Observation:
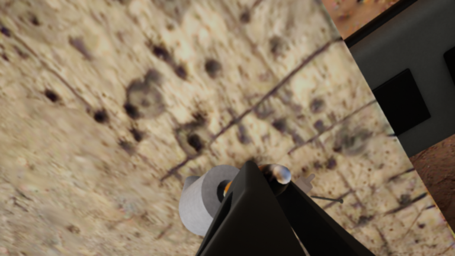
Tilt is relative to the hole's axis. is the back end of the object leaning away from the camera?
no
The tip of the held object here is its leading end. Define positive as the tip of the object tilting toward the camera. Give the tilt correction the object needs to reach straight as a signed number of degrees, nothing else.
13
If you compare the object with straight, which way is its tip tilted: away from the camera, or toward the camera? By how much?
Away from the camera, 13 degrees
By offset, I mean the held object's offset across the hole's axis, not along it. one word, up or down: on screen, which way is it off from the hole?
down
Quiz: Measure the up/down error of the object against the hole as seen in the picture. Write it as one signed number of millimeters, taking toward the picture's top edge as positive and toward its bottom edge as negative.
-1.7 mm
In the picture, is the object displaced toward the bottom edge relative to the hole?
Yes
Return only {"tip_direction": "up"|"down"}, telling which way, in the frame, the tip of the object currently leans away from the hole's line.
{"tip_direction": "up"}
